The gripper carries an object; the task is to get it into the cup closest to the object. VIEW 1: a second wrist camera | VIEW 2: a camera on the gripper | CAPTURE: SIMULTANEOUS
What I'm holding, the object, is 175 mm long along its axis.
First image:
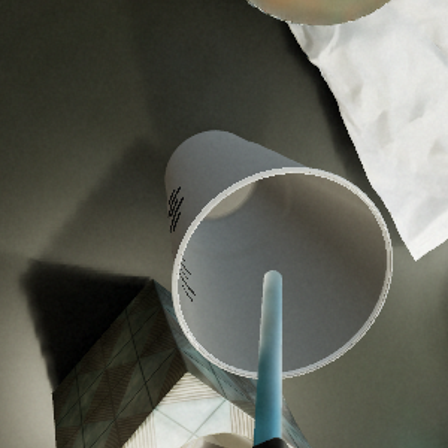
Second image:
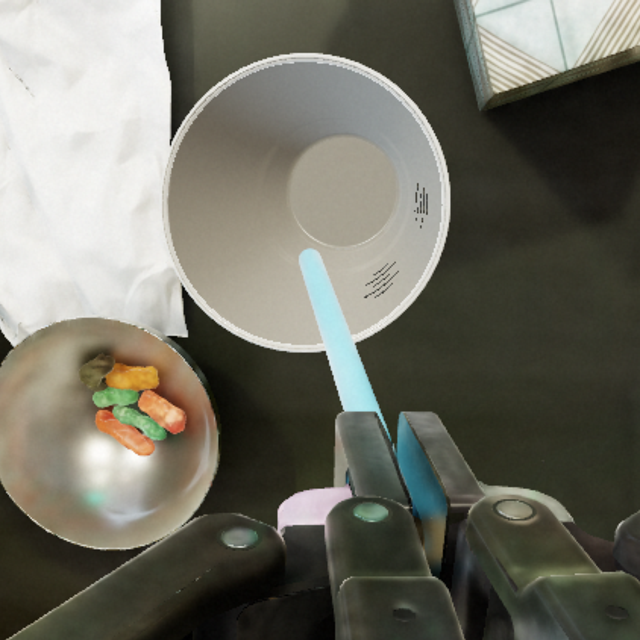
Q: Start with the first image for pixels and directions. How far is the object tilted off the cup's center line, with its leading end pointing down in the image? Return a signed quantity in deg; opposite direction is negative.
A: 4
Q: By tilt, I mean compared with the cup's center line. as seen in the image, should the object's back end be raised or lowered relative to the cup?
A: it should be lowered.
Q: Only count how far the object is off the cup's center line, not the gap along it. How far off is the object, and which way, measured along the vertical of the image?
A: 10.8 mm toward the top
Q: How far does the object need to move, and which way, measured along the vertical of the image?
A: 10.8 mm toward the bottom
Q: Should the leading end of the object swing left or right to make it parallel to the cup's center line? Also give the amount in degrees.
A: Left, 16°
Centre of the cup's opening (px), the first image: [286, 279]
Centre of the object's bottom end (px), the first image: [273, 278]
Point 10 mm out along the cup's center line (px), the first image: [293, 289]
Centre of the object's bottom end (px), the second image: [309, 258]
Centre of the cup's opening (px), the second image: [300, 209]
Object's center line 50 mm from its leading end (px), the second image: [327, 310]
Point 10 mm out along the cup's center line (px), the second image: [297, 210]
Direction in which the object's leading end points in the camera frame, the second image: [-0.06, -0.45, 0.89]
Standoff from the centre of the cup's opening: 20.0 mm
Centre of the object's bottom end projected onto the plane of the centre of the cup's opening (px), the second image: [316, 253]
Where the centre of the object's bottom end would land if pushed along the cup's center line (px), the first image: [260, 259]
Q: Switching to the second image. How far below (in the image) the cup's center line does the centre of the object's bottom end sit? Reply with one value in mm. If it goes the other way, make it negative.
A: 14.5
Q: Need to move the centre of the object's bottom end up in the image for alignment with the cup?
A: Yes
